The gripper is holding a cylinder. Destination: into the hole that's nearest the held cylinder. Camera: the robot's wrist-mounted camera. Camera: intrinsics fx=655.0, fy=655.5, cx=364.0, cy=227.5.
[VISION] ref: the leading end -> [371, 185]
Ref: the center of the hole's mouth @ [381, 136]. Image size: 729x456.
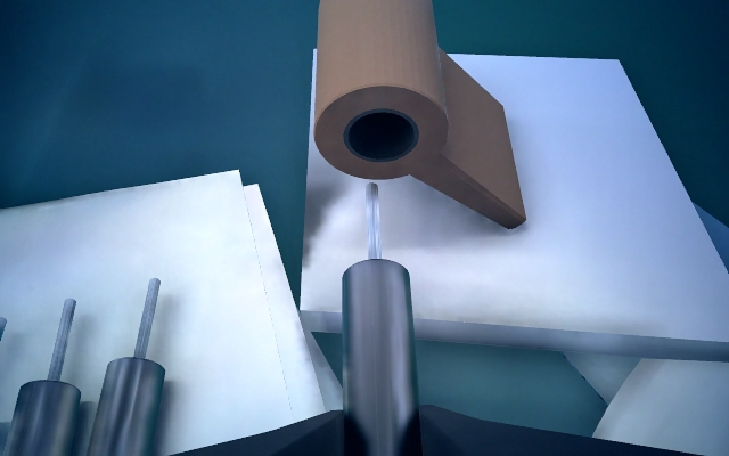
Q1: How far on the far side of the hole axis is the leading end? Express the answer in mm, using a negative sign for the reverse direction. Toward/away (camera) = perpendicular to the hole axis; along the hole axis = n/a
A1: 5.0
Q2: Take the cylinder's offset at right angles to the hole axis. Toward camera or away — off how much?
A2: 5.0 mm away from the camera.
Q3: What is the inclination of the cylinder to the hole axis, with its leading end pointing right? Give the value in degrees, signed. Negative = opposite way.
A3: -1
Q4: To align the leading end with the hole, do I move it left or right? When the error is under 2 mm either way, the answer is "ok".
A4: right
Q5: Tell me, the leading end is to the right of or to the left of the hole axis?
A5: left
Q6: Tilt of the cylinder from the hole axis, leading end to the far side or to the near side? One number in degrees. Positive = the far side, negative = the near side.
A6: 2
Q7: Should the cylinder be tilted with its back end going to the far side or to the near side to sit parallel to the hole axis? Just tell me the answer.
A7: far side
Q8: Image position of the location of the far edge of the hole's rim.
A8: [381, 159]
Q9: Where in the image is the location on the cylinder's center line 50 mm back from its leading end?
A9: [380, 378]
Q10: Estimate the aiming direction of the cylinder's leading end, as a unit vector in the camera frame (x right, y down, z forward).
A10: [-0.03, -0.78, 0.62]
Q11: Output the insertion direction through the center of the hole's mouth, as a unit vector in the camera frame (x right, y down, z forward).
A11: [-0.02, -0.80, 0.59]
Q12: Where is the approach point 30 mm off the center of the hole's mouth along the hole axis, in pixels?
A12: [385, 236]
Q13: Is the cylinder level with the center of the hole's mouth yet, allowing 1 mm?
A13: no
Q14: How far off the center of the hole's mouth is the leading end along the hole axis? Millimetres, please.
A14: 11.2 mm
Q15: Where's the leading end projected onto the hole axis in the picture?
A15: [382, 171]
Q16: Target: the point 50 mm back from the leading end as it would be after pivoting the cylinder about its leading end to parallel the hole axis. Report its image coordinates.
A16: [377, 383]
